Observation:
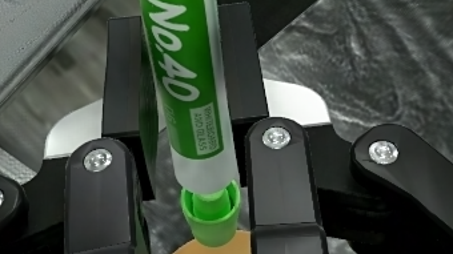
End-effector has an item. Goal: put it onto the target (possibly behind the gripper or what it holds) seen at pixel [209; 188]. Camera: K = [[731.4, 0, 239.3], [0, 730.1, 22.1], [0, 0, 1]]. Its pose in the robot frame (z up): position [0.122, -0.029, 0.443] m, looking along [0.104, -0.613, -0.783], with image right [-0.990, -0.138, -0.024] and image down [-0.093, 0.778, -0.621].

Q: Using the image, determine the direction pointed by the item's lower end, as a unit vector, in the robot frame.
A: [-0.04, 0.07, -1.00]
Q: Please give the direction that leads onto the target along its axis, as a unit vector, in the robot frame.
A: [0.00, 0.00, -1.00]
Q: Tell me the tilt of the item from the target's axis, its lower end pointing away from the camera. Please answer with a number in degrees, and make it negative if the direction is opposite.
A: -4
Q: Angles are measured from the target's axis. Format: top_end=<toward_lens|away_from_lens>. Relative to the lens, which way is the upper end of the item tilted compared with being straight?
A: top_end=away_from_lens
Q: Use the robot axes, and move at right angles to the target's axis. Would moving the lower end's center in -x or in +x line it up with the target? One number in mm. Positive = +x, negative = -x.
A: 0
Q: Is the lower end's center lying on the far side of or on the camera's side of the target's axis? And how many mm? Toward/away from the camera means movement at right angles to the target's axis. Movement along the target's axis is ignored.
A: camera's side, 1 mm
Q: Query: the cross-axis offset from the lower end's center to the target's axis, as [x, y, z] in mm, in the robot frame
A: [0.1, -0.7, 0.0]
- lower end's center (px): (206, 167)
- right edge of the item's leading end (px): (237, 162)
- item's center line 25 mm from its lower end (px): (198, 117)
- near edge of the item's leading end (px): (209, 195)
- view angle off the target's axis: 26°
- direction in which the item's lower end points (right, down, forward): [0.05, 0.68, 0.73]
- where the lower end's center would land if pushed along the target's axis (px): (209, 190)
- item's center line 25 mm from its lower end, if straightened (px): (200, 123)
